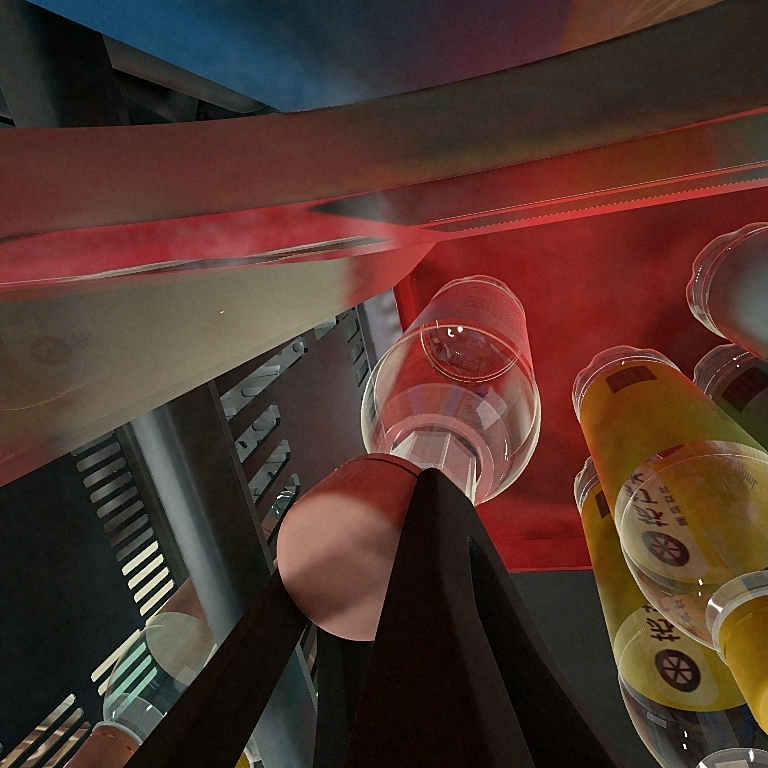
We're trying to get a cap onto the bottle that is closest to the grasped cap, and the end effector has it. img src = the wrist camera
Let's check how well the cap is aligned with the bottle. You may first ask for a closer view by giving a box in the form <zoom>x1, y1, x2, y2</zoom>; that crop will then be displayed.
<zoom>230, 330, 530, 630</zoom>
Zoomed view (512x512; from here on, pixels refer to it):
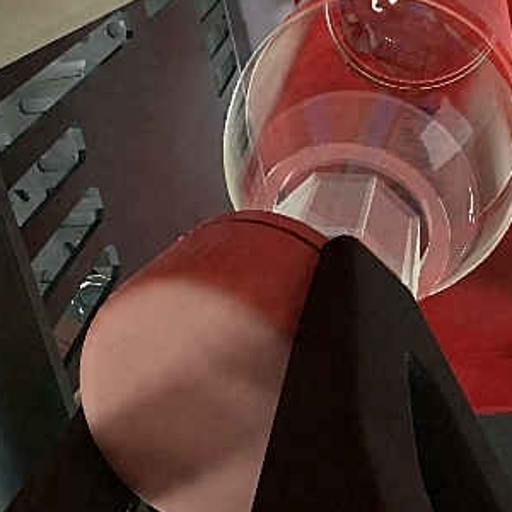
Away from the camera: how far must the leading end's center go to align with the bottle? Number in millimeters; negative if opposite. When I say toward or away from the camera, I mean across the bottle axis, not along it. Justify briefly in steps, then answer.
Leading end at [263, 324], bottle at [329, 299]
Gap along the axis ≈ 12.5 mm
Pushed straight on, it lands at [283, 272]
Its miss has a component of 10.2 px toward the camera
Scale that way ≈ 6.15 px/mm
Offset = 10.2 / 6.15 = 1.7 mm
Answer: 1.7
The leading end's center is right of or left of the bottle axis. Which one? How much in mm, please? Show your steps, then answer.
Leading end at [263, 324], bottle at [329, 299]
Gap along the axis ≈ 12.5 mm
Pushed straight on, it lands at [283, 272]
Its miss has a component of 51.9 px left
Scale that way ≈ 7.3 px/mm
Offset = 51.9 / 7.3 = 7.1 mm
Answer: left, 7.1 mm
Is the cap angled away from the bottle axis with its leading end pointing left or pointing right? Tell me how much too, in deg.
right, 9°
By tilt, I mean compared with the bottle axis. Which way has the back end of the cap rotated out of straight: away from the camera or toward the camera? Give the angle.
Toward the camera, 7°
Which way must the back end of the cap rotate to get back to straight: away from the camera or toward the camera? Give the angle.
Away from the camera, 7°
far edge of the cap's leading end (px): [229, 420]
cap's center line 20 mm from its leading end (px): [196, 407]
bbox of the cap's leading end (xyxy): [156, 210, 379, 435]
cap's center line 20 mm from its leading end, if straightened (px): [218, 437]
